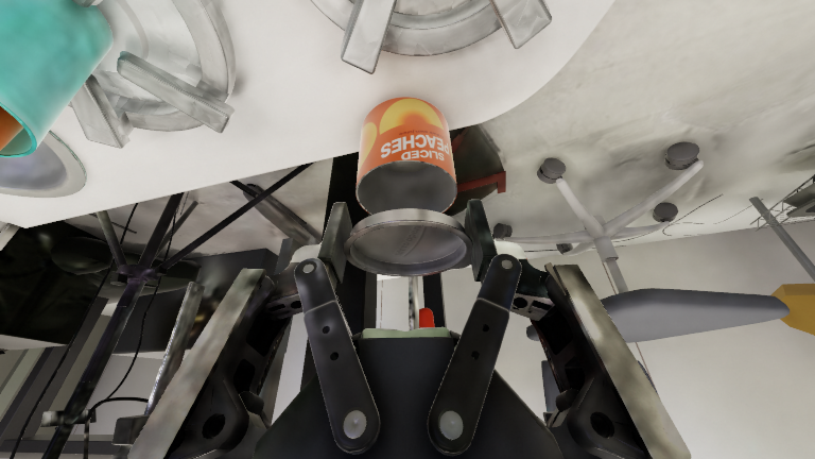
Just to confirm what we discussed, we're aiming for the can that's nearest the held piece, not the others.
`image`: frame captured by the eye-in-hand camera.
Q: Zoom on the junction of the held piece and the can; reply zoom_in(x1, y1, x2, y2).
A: zoom_in(280, 70, 530, 320)
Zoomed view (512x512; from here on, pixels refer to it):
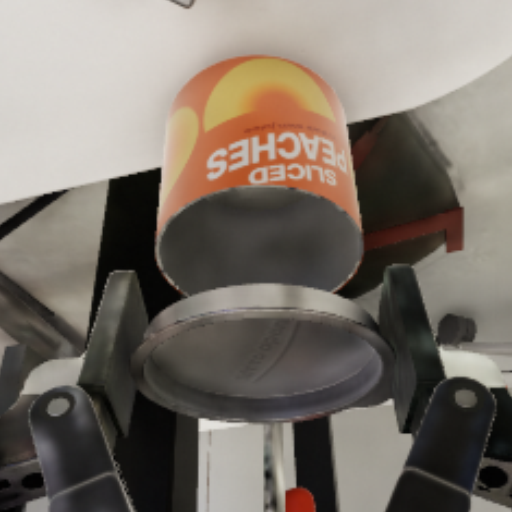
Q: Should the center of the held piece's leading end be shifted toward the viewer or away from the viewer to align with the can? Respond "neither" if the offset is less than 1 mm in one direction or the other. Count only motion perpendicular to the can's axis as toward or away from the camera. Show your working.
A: Leading end at x=262, y=349, can at x=259, y=257
Gap along the axis ≈ 38.1 mm
Pushed straight in, it lands at x=259, y=234
Its miss has a component of 22.9 px toward the viewer
Scale that way ≈ 2.11 px/mm
Offset = 22.9 / 2.11 = 10.9 mm
Final answer: Away
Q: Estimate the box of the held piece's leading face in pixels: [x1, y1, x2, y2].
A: [143, 284, 380, 395]
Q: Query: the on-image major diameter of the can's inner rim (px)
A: 199 px
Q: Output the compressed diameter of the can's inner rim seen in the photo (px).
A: 124 px
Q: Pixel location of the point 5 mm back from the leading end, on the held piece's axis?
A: x=262, y=367
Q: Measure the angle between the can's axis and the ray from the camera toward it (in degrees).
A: 52°
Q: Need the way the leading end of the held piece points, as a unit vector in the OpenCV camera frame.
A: [-0.02, -0.87, 0.50]
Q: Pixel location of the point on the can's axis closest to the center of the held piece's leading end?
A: x=262, y=368
